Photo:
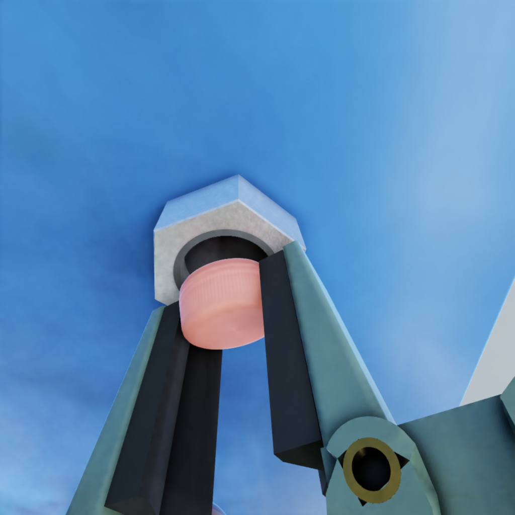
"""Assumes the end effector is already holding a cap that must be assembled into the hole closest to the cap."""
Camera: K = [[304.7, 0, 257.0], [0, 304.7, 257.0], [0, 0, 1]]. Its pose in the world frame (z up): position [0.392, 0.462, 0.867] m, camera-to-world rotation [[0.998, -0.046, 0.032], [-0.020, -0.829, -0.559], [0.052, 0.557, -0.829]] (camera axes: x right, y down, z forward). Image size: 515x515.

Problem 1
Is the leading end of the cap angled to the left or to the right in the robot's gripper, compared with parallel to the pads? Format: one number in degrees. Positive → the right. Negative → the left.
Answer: -1
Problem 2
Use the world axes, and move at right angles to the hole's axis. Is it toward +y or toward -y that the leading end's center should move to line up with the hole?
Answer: -y
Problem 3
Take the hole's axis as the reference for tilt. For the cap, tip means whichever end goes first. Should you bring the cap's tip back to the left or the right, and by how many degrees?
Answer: The right, 12°
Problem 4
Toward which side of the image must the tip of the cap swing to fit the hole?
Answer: Right
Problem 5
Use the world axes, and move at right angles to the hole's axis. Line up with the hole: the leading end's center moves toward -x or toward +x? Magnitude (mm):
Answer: 0.1 mm -x
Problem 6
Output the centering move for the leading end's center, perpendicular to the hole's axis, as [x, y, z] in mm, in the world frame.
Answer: [-0.1, -2.1, 0.0]
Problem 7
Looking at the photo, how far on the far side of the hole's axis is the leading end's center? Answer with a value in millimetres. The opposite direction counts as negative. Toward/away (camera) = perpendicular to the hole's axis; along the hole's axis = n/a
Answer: -2.1
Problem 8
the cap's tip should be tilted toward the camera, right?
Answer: no
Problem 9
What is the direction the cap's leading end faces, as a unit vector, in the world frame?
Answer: [-0.18, 0.31, -0.93]
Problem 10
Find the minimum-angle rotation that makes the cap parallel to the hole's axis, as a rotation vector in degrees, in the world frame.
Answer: [-18, -11, 0]
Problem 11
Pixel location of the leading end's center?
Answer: (226, 285)
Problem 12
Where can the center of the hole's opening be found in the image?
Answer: (227, 275)
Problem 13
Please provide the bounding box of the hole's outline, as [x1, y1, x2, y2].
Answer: [180, 236, 273, 309]
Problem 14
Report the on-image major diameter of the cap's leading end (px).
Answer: 93
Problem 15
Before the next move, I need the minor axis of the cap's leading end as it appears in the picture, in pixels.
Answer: 51
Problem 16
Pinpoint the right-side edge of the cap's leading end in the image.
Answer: (270, 278)
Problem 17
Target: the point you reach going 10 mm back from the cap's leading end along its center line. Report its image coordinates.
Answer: (232, 314)
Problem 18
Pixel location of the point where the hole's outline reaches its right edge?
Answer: (273, 277)
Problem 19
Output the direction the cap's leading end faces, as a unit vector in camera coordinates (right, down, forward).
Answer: [-0.24, -0.77, 0.59]
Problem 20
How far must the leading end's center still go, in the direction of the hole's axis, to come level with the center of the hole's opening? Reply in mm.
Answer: 7.2 mm
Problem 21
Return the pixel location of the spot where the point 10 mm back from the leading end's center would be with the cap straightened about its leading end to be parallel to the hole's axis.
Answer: (225, 308)
